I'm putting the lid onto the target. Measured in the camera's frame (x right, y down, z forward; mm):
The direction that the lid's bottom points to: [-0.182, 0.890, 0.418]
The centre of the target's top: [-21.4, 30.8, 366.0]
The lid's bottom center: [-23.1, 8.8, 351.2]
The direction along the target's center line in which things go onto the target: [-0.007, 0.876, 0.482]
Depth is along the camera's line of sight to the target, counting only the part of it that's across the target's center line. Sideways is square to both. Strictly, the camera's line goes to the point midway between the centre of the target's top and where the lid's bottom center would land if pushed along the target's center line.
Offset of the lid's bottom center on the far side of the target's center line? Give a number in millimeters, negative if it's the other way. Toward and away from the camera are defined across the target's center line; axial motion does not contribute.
-2.3
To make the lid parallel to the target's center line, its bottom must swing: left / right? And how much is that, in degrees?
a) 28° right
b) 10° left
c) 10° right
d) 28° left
c
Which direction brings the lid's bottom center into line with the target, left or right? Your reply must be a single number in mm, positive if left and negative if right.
-2.1
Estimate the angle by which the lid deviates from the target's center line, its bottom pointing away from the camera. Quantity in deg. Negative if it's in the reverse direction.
-3
